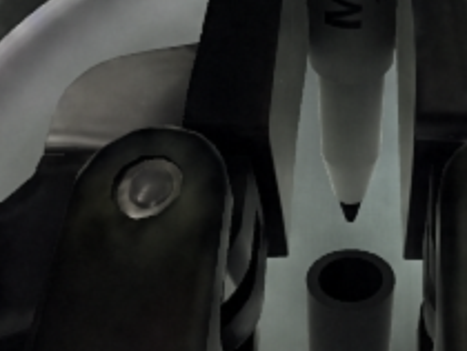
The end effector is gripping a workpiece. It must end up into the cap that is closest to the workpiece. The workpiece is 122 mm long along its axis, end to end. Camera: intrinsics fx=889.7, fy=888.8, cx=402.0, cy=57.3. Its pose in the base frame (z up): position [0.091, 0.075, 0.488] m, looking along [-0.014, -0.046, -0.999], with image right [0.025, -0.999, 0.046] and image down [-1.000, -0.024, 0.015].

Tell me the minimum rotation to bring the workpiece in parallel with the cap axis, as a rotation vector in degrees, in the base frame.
[0, 15, 0]
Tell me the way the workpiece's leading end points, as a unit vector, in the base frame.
[-0.73, -0.01, -0.68]
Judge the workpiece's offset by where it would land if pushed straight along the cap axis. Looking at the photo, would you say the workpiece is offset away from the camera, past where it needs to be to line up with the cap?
Yes
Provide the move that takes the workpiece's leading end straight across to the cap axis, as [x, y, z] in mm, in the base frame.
[-4.5, -0.3, 8.6]
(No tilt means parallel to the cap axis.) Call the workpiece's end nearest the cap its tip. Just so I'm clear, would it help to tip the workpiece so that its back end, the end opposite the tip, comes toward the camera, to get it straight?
No
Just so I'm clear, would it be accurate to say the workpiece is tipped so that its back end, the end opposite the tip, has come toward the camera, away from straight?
Yes
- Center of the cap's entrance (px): (350, 278)
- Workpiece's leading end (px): (350, 219)
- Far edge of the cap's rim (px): (351, 257)
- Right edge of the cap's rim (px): (383, 279)
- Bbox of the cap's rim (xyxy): [318, 257, 382, 302]
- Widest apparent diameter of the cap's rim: 65 px
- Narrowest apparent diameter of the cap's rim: 45 px
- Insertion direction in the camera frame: [-0.04, 0.88, 0.48]
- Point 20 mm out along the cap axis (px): (353, 165)
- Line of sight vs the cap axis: 48 degrees
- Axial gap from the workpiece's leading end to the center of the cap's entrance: 3.0 mm
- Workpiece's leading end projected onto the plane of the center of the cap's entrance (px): (350, 235)
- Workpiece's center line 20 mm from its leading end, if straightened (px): (352, 108)
